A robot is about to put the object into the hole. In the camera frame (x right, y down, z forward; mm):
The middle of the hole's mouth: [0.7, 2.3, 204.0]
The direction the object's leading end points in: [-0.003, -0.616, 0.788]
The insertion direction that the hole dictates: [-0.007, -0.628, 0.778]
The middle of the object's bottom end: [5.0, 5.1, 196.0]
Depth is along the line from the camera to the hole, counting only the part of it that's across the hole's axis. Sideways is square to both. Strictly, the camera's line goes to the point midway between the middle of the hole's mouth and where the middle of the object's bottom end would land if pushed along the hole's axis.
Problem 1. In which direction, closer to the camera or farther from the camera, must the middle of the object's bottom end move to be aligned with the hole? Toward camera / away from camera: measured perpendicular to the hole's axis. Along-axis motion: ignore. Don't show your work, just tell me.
Farther

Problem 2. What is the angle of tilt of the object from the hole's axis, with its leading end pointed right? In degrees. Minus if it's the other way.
0.2

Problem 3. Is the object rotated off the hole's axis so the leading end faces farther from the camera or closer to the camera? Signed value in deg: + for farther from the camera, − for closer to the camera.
0.9

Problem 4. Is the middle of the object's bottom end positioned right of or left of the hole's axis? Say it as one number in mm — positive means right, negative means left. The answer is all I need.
4
